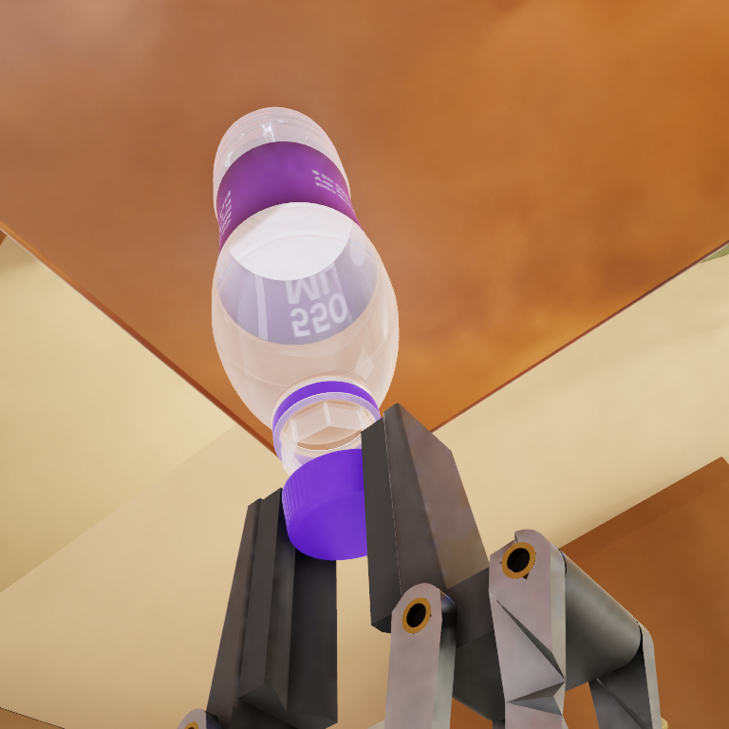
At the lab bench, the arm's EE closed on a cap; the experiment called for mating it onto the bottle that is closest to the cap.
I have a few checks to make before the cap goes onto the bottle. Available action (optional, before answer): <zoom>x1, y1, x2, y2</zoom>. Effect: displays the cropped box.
<zoom>220, 340, 430, 550</zoom>
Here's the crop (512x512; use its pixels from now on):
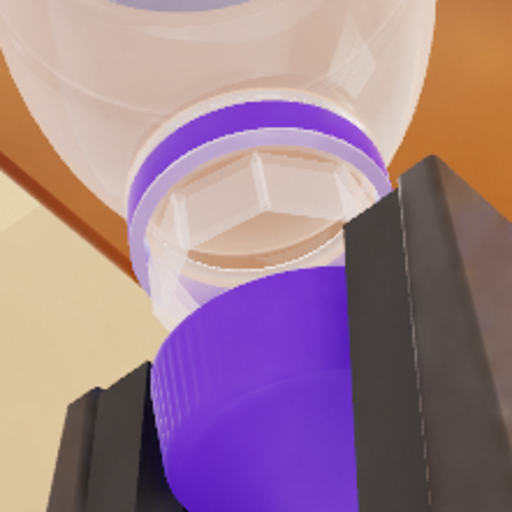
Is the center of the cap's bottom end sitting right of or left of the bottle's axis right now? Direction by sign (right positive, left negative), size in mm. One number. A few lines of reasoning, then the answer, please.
Leading end at [305, 363], bottle at [276, 292]
Gap along the axis ≈ 11.0 mm
Pushed straight on, it lands at [290, 289]
Its miss has a component of 13.9 px right
Scale that way ≈ 9.03 px/mm
Offset = 13.9 / 9.03 = 1.5 mm
Answer: 1.5
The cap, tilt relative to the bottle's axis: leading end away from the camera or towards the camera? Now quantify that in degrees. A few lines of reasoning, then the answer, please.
Leading end at [305, 363]
10 mm back along its center line: [320, 444]
If it were straight, that would be at [320, 436]
The difference has a component of 8.1 px away from the camera
At about 6.44 px/mm, that's 8.1 / 6.44 = 1.3 mm
Its tail end leans asin(1.3 / 10) = 7° that way, so its leading end points towards the camera
Answer: towards, 7°
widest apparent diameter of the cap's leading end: 310 px
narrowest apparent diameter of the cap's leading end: 179 px
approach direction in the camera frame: [-0.17, -0.59, 0.79]
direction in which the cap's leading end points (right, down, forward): [-0.18, -0.69, 0.70]
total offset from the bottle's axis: 1.5 mm
